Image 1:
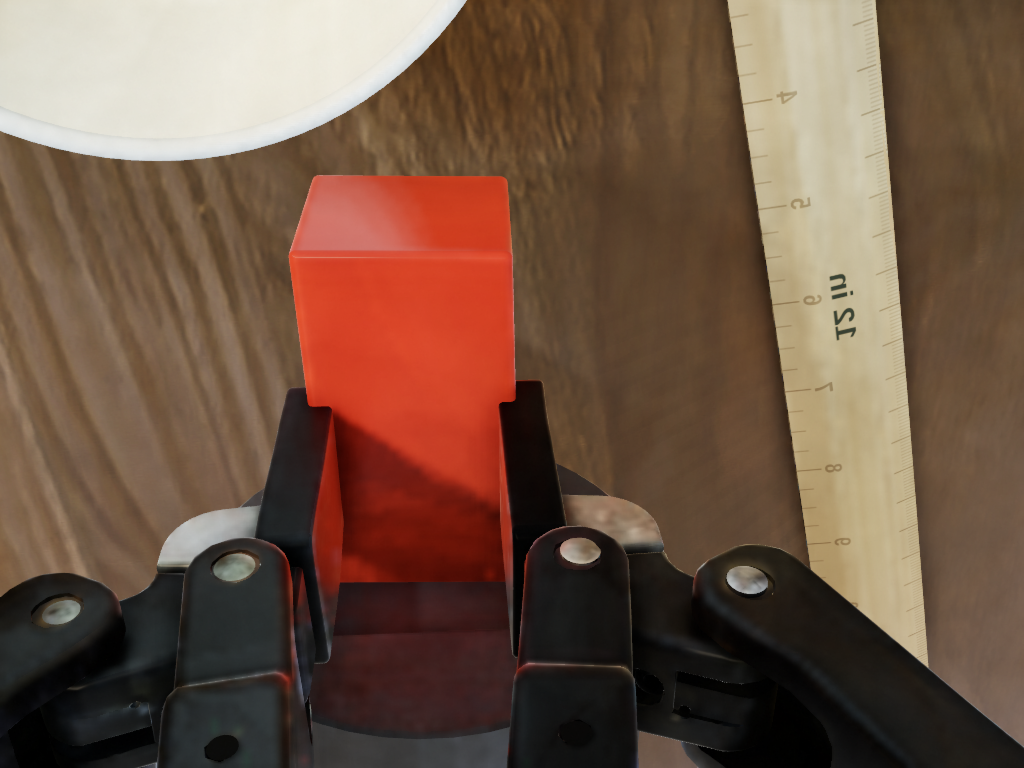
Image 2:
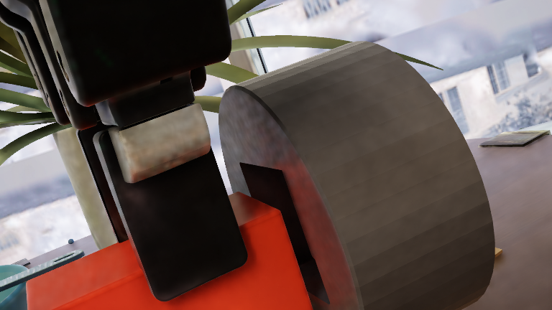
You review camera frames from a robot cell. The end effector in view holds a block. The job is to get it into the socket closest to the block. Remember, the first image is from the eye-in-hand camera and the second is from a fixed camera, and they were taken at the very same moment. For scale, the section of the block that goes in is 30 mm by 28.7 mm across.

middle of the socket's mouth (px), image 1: [429, 561]
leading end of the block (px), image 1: [428, 527]
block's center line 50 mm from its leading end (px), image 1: [421, 253]
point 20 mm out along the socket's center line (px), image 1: [428, 461]
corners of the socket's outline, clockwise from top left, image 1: [328, 504], [524, 498], [544, 627], [317, 636]
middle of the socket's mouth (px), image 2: [281, 228]
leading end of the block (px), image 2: [276, 251]
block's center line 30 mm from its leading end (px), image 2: [163, 303]
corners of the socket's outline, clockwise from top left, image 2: [238, 161], [283, 170], [331, 305], [278, 273]
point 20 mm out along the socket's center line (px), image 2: [207, 260]
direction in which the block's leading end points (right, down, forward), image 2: [0.88, -0.36, 0.31]
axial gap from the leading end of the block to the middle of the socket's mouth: 3.3 mm
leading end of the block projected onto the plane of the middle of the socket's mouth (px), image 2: [287, 246]
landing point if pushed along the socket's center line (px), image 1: [428, 543]

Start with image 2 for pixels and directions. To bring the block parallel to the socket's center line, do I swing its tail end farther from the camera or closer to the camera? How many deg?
farther, 1°

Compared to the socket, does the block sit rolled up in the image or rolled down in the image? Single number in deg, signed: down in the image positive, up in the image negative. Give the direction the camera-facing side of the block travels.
3

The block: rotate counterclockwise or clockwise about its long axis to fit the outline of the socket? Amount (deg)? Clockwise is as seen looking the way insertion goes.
counterclockwise, 3°

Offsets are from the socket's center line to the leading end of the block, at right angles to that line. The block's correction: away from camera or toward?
Toward the camera.

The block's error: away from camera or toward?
Away from the camera.

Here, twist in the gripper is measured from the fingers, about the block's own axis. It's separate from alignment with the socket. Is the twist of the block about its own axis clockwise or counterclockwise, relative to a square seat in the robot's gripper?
clockwise

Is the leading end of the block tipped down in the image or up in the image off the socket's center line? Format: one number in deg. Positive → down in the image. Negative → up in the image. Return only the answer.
0

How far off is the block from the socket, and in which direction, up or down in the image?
4.8 mm down

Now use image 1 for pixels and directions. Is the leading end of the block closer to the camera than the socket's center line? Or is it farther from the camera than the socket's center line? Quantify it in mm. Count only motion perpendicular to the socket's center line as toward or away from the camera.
farther, 4.9 mm

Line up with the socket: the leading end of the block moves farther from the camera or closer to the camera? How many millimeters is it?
closer, 4.9 mm
